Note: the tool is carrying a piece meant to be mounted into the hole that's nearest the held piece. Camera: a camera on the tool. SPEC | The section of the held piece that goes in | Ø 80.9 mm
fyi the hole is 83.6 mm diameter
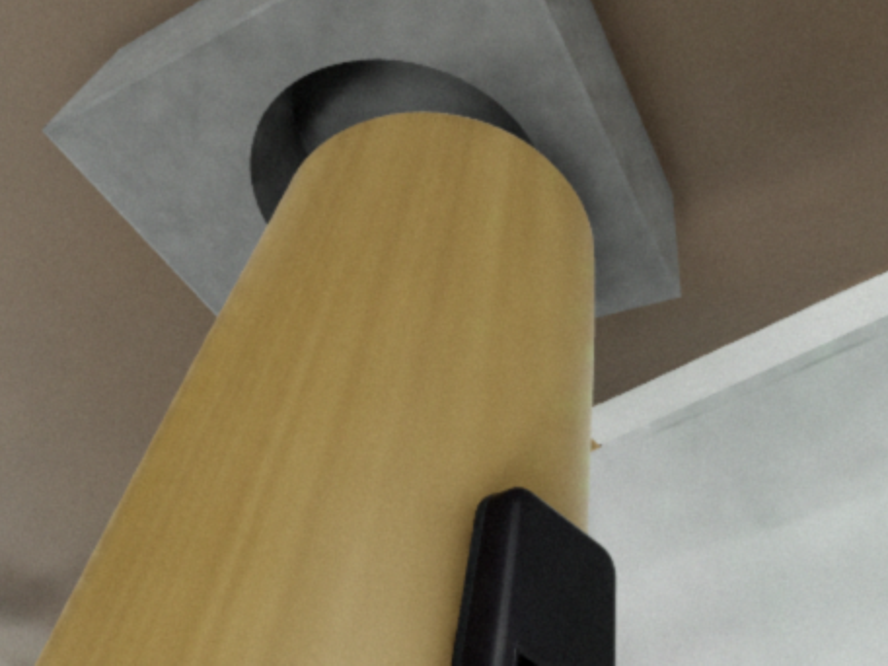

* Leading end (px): (434, 248)
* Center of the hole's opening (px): (394, 201)
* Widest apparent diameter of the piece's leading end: 304 px
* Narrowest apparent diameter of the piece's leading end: 243 px
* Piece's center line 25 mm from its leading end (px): (417, 312)
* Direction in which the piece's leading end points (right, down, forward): [0.19, -0.65, 0.74]
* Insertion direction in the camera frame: [0.20, -0.69, 0.70]
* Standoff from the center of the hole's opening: 14.9 mm
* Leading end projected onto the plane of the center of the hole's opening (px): (443, 213)
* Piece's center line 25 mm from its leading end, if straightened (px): (416, 316)
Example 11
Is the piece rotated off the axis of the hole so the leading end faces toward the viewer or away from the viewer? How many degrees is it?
Away, 3.1°
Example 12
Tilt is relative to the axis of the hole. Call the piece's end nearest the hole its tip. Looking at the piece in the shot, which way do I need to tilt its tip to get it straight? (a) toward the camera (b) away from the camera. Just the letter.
a
